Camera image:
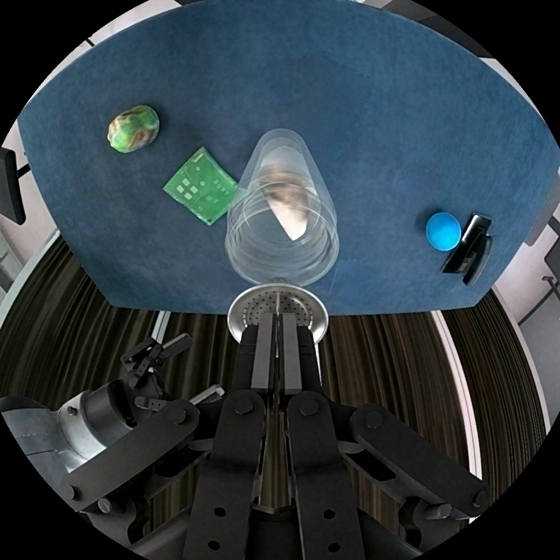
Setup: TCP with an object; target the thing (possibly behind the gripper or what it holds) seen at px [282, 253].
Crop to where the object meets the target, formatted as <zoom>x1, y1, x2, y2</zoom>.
<zoom>140, 150, 360, 370</zoom>
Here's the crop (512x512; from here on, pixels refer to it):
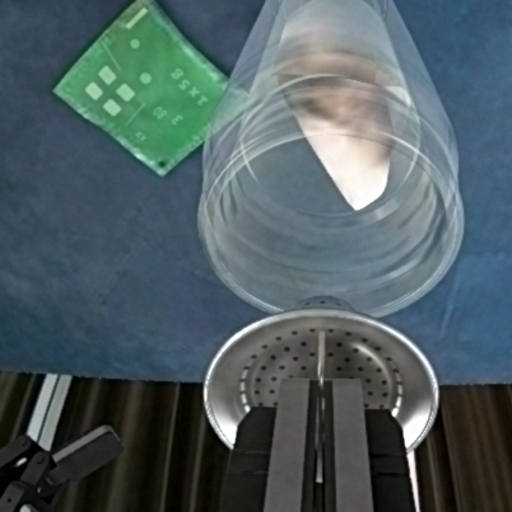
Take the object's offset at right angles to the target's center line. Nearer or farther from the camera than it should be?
farther
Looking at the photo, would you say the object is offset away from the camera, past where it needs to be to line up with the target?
Yes
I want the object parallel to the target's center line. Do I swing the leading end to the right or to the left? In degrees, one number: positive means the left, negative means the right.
+1
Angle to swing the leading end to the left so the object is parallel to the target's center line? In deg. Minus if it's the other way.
+1
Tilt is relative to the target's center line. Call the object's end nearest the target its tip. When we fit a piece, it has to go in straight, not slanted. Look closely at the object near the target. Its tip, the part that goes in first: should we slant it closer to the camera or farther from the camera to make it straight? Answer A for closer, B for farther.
A
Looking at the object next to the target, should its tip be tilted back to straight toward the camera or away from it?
Its tip should be tilted back toward the camera.
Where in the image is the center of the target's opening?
[330, 241]
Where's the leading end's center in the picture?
[323, 331]
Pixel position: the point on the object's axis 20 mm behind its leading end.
[321, 386]
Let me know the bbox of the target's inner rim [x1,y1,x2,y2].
[212, 136, 449, 318]
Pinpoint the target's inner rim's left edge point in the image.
[213, 241]
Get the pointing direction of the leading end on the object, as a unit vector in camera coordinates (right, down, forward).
[0.01, -0.52, 0.85]
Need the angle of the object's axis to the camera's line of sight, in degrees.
35 degrees
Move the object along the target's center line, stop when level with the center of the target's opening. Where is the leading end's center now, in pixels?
[323, 321]
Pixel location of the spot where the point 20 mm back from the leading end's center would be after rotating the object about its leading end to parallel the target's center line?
[322, 403]
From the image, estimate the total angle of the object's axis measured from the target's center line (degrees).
17 degrees
